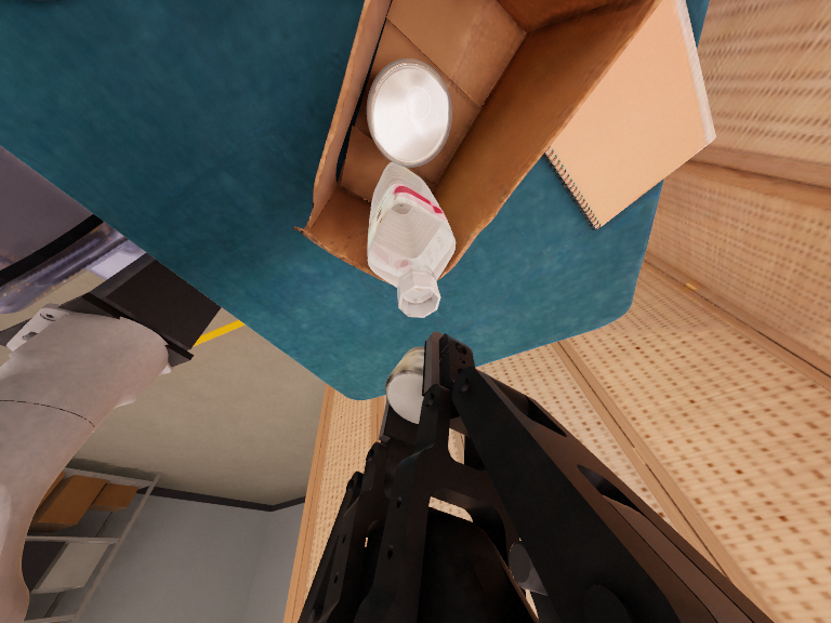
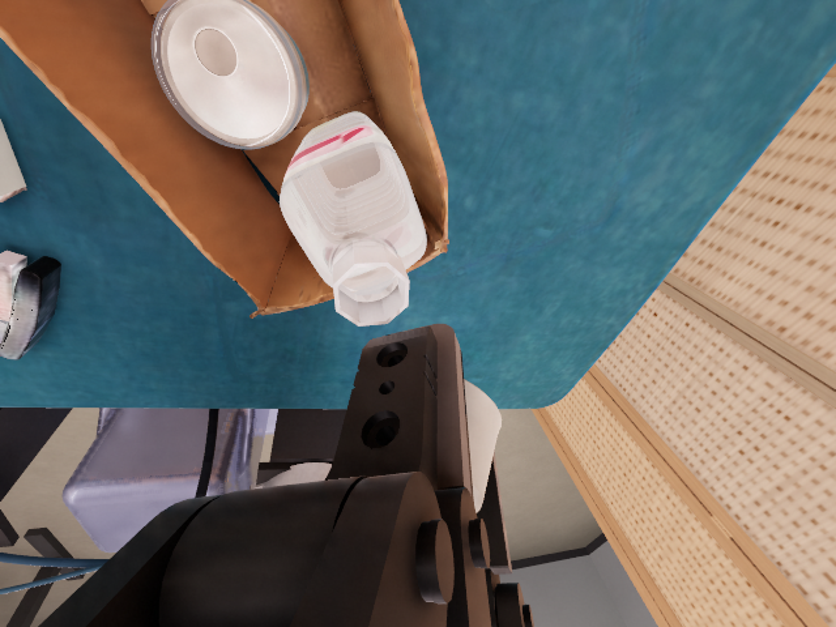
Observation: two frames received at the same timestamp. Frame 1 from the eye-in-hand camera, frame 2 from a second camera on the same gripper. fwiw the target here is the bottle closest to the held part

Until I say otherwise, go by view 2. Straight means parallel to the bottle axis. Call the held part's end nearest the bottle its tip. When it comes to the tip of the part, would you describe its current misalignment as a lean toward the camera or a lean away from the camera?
Toward
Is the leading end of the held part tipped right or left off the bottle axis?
Right
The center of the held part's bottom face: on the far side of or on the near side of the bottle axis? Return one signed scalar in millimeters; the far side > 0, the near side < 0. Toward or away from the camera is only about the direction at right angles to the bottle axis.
13
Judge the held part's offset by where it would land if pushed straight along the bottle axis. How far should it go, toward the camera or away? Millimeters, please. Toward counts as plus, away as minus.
+13 mm
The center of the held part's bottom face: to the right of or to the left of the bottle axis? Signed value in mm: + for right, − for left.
11
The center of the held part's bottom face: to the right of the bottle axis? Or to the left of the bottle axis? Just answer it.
Right
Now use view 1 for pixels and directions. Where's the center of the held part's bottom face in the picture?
[428, 373]
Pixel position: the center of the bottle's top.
[419, 302]
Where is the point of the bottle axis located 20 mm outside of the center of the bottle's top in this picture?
[423, 325]
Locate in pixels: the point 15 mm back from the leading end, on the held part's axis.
[418, 390]
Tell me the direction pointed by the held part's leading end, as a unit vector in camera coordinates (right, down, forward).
[0.35, -0.34, 0.87]
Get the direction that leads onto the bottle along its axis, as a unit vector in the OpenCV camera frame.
[-0.11, -0.66, 0.74]
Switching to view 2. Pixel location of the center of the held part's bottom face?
[439, 405]
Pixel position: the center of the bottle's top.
[372, 296]
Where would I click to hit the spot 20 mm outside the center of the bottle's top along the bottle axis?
[378, 334]
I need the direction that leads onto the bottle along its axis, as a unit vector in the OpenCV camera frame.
[-0.20, -0.59, 0.78]
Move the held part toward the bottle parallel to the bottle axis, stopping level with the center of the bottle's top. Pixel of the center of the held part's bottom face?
[411, 316]
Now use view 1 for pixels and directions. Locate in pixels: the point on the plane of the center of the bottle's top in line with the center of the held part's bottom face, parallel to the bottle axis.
[419, 322]
